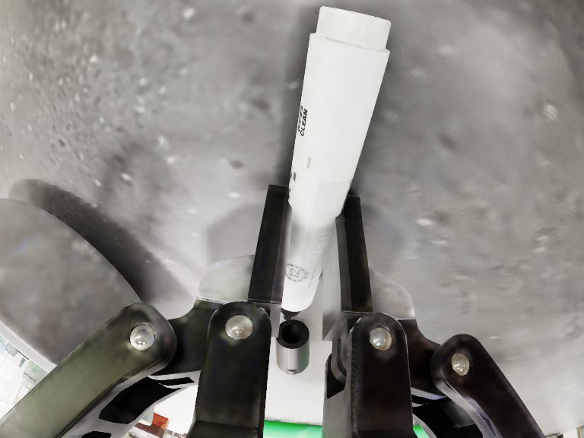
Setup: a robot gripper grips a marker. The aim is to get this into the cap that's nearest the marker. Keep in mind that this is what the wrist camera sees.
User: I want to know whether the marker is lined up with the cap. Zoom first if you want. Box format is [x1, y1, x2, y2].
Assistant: [230, 270, 340, 380]
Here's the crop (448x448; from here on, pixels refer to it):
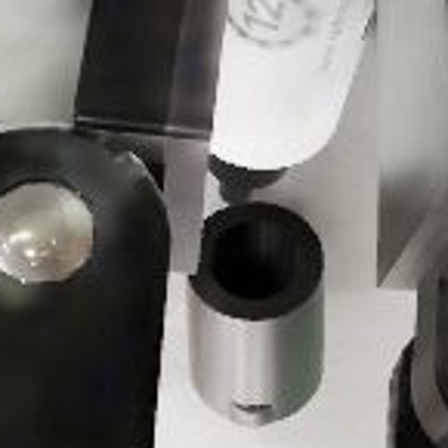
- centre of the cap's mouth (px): (254, 259)
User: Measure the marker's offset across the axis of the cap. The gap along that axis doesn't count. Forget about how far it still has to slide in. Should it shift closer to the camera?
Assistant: Yes
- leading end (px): (234, 198)
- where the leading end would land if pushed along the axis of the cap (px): (236, 243)
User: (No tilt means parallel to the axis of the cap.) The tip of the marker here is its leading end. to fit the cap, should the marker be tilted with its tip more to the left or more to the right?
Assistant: right
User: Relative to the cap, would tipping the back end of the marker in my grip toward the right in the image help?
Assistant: No
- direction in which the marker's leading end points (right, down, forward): [-0.13, 0.73, 0.67]
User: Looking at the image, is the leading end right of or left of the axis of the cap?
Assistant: left
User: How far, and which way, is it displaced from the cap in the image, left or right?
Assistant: 2.1 mm left
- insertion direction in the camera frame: [0.01, 0.77, 0.63]
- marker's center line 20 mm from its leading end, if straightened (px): (229, 92)
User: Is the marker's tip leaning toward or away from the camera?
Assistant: It's leaning away from the camera.
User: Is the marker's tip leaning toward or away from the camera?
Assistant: It's leaning away from the camera.
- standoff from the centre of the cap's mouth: 10.3 mm
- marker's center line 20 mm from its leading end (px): (257, 103)
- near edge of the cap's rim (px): (255, 300)
